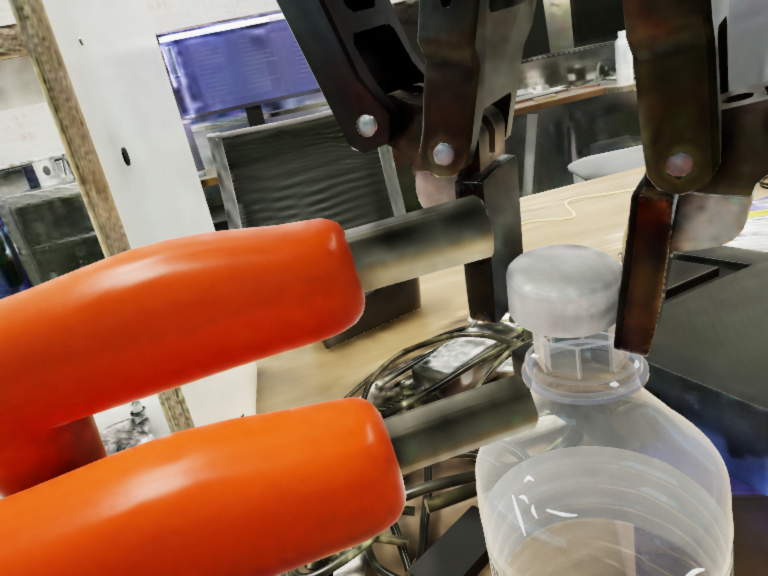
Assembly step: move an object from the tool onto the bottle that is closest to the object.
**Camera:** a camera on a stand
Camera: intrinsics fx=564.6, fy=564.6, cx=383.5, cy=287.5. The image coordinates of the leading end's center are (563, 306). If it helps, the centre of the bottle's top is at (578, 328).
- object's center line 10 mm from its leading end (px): (564, 270)
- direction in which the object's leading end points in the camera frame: [0.14, 0.87, 0.48]
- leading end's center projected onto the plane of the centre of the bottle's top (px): (565, 324)

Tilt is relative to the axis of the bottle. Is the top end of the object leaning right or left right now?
Right

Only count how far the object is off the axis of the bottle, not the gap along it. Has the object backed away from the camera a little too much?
Yes

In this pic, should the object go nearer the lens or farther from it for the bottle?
Nearer

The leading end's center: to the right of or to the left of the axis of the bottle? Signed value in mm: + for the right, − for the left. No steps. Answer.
-3.0

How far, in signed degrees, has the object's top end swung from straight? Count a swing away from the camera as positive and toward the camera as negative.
-7°

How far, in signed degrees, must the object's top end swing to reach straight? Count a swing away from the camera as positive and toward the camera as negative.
+7°
